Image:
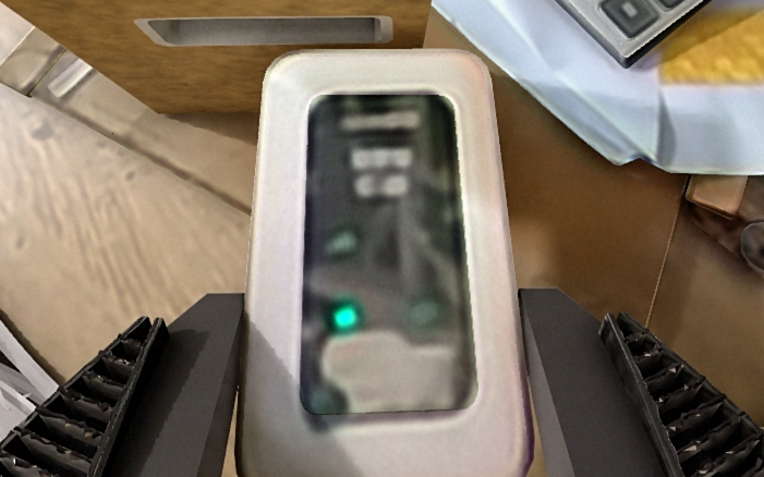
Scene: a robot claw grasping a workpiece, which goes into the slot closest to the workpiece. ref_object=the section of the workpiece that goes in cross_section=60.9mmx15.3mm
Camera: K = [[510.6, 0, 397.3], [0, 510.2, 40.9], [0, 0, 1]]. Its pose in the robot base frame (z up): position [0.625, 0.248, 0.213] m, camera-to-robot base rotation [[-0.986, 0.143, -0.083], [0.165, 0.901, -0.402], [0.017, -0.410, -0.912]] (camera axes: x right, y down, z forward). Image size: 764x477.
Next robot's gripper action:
Shift the workpiece 30.0 mm left. Then slide it straight in.
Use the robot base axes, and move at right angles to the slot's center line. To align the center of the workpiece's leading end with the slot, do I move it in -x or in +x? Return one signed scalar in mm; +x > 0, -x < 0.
+29.5
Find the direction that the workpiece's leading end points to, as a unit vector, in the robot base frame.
[-0.13, -0.99, 0.03]
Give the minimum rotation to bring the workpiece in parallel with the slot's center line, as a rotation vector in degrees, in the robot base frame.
[2, 0, 0]
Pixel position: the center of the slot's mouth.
x=270, y=31
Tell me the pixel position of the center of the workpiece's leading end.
x=377, y=54
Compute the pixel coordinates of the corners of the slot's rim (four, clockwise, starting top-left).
x=144, y=19, x=381, y=16, x=381, y=42, x=168, y=45
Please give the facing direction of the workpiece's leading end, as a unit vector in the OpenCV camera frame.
[-0.03, -0.92, 0.38]
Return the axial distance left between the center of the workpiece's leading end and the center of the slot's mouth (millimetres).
6.2
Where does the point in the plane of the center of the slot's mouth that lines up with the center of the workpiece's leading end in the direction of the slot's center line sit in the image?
x=377, y=34
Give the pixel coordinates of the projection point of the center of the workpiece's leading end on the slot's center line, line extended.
x=268, y=52
